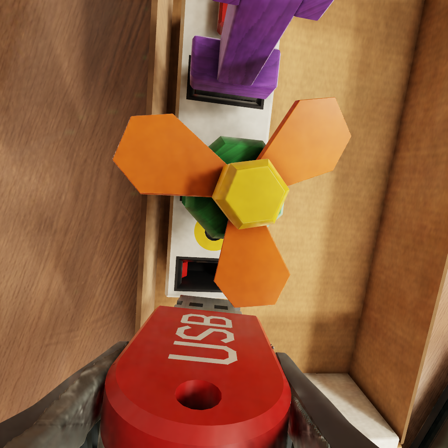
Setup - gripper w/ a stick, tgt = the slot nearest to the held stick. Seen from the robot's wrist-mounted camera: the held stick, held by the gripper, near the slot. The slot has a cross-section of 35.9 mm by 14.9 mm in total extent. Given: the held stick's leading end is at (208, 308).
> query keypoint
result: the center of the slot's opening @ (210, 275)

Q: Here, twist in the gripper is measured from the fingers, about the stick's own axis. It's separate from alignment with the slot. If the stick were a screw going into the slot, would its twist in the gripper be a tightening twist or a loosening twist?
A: It would be a tightening twist of 2 degrees.
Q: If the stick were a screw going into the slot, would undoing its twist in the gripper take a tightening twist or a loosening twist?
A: It would take a loosening twist of 2 degrees.
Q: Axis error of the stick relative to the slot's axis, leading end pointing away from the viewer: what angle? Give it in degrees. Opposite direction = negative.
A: 12
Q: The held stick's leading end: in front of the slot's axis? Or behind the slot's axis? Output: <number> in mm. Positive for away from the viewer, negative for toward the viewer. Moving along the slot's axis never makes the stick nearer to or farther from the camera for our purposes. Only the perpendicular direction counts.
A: 15.9
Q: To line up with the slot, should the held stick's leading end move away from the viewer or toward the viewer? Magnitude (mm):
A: 15.9 mm toward
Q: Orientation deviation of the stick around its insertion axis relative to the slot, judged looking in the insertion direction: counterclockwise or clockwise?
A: clockwise
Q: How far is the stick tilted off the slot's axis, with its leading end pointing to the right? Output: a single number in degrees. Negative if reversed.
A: 4
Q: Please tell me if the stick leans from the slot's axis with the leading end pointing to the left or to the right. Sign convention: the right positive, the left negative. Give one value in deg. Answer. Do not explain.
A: 4
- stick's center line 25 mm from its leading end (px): (206, 323)
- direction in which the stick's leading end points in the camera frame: [-0.03, 0.02, 1.00]
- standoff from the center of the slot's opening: 9.6 mm
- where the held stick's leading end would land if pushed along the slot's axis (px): (207, 300)
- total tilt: 13°
